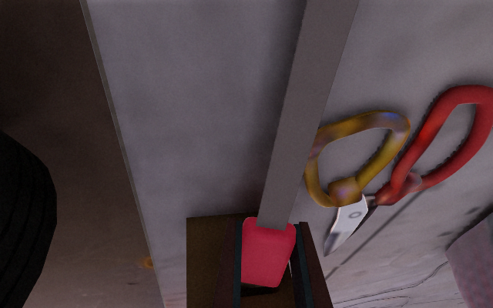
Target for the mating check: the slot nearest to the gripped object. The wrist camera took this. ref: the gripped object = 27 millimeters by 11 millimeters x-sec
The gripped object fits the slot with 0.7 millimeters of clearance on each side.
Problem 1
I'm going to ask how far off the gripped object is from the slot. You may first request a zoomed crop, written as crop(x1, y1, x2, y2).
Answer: crop(190, 138, 360, 308)
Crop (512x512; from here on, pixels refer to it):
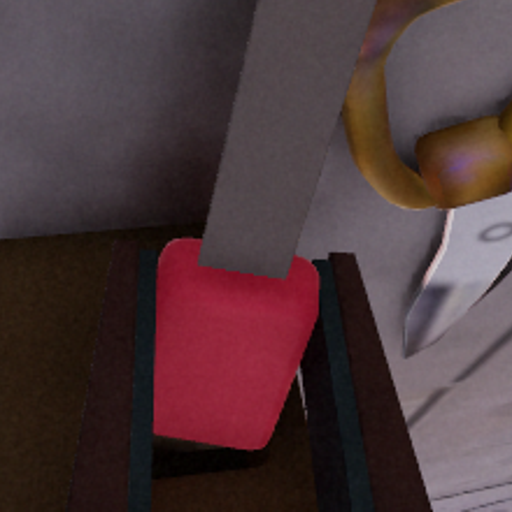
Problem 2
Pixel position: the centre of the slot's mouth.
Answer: (198, 441)
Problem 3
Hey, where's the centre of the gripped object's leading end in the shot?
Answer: (202, 420)
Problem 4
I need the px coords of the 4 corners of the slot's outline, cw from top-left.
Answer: (125, 418), (261, 403), (272, 465), (131, 482)
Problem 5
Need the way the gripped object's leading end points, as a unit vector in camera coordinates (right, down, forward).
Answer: [-0.08, 0.70, 0.71]
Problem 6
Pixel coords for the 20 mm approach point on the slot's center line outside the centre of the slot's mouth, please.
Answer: (206, 410)
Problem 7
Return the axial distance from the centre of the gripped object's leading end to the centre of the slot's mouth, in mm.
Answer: 1 mm
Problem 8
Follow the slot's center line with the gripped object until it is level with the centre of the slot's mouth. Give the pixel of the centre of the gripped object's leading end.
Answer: (202, 422)
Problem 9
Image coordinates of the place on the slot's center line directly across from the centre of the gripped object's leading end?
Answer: (198, 439)
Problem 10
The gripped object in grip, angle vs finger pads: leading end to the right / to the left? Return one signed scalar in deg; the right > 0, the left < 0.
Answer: -1
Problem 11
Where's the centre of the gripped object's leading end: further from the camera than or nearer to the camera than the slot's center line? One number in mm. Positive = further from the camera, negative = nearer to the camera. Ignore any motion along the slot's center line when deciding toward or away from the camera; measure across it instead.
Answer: 4
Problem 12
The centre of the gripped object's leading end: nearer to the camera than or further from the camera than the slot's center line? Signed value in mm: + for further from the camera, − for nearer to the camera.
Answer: 4
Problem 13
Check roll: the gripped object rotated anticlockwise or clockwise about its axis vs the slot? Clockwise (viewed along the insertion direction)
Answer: Clockwise
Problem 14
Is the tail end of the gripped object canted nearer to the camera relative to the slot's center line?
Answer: No
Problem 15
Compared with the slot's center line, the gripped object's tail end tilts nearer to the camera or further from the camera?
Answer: Further
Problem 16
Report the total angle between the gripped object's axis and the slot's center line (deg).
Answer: 7°
